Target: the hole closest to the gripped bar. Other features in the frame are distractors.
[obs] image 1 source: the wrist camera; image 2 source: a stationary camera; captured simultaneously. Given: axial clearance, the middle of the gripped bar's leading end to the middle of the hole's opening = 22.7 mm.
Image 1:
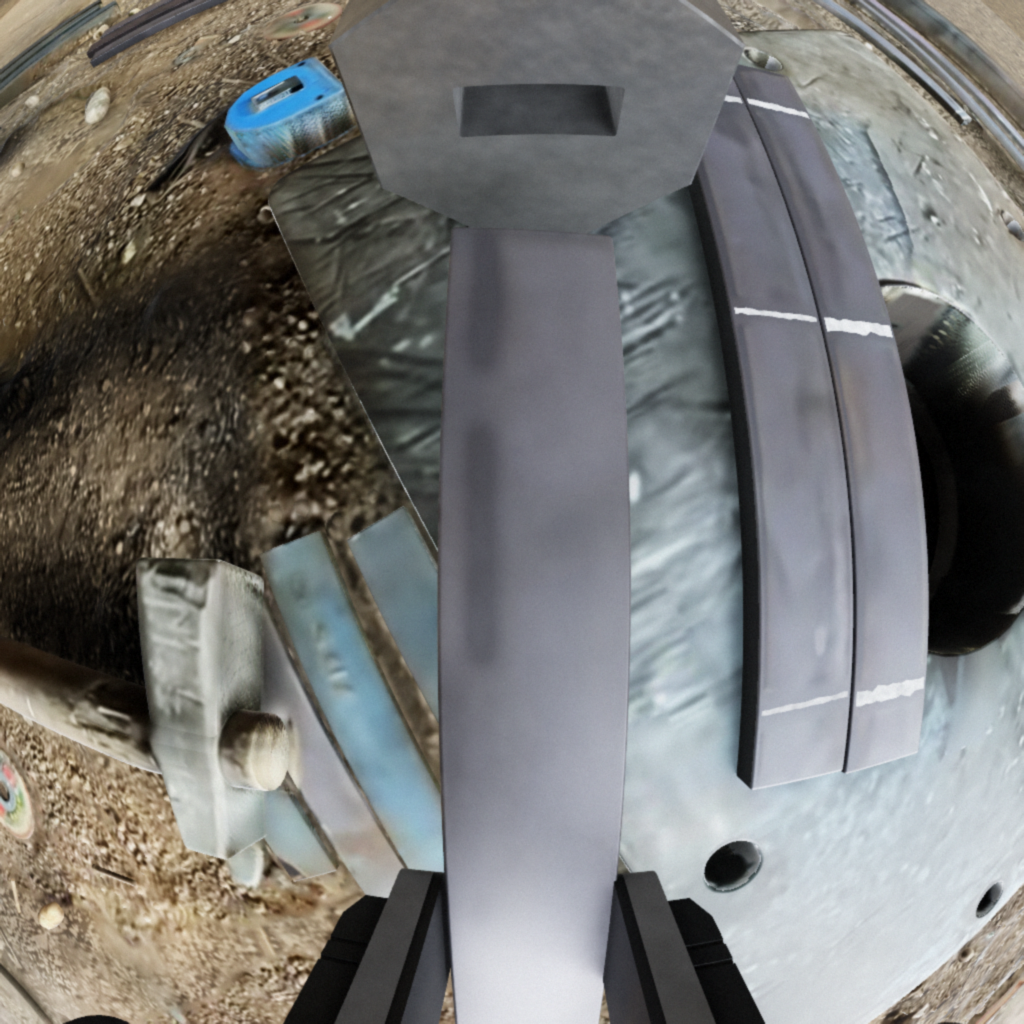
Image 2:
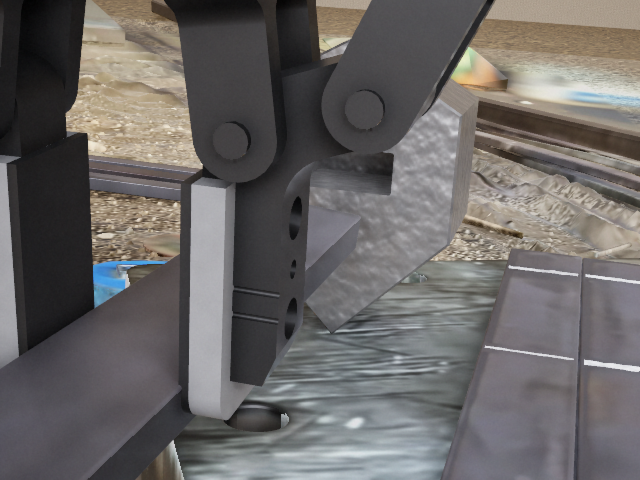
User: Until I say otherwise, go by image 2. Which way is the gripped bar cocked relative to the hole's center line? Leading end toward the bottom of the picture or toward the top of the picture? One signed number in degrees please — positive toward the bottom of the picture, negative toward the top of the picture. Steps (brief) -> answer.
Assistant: Leading end at [312, 222]
50 mm back along its center line: [249, 273]
If it were straight, that would be at [254, 272]
The difference has a component of 1.6 px toward the bottom of the picture
At about 4.57 px/mm, that's 1.6 / 4.57 = 0.4 mm
Its tail end leans asin(0.4 / 50) = 0° that way
So: 0

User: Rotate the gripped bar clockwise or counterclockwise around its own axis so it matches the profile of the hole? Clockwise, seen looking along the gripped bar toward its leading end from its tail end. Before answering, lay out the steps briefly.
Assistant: Across its leading end, its midline runs from [267, 211] to [358, 232]
Matched to the hole, that would run from [266, 216] to [359, 228]
So it's rolled about 5° clockwise
So: Counterclockwise

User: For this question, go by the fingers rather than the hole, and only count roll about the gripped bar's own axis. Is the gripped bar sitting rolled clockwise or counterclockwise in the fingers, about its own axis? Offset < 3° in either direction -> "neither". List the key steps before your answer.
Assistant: Across its leading end, its midline runs from [267, 211] to [358, 232]
Square in the fingers, that would run from [266, 216] to [359, 227]
So it's rolled about 6° clockwise
So: Clockwise

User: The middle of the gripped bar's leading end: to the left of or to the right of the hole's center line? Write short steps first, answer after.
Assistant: Leading end at [312, 222], hole at [343, 169]
Gap along the axis ≈ 22.7 mm
Pushed straight in, it lands at [332, 204]
Its miss has a component of 10.1 px left
Scale that way ≈ 3.56 px/mm
Offset = 10.1 / 3.56 = 2.8 mm
So: Left

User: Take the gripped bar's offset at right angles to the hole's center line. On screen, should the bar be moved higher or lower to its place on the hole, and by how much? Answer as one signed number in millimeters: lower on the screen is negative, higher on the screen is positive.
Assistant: +9.9 mm

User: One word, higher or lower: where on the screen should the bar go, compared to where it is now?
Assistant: higher

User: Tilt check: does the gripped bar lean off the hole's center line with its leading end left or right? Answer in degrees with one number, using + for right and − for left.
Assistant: 1
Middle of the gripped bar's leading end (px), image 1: [530, 244]
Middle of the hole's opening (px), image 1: [538, 110]
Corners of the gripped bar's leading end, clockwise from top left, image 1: [451, 225], [613, 234], [600, 265], [453, 258]
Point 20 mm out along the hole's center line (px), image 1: [545, 190]
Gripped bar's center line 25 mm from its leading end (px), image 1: [532, 388]
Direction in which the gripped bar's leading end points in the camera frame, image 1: [0.00, -0.99, 0.11]
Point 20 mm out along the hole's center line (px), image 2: [326, 182]
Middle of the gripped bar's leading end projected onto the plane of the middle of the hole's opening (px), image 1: [526, 151]

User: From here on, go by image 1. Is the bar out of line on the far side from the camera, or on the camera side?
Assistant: On the far side from the camera, 10.0 mm.

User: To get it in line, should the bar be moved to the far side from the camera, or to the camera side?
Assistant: To the camera side, 10.0 mm.
